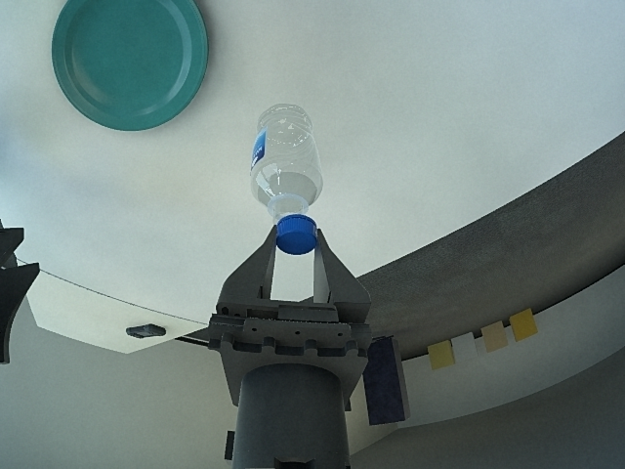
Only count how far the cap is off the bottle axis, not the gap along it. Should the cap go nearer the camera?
Yes

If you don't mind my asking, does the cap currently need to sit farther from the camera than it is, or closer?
closer

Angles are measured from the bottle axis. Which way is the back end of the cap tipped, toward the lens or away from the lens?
Toward the lens

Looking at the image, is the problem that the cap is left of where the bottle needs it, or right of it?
It's right of it.

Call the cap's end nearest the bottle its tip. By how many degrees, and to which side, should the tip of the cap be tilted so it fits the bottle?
4° to the left

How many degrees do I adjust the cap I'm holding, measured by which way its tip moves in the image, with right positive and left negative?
-4°

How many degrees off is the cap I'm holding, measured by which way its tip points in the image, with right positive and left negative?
4°
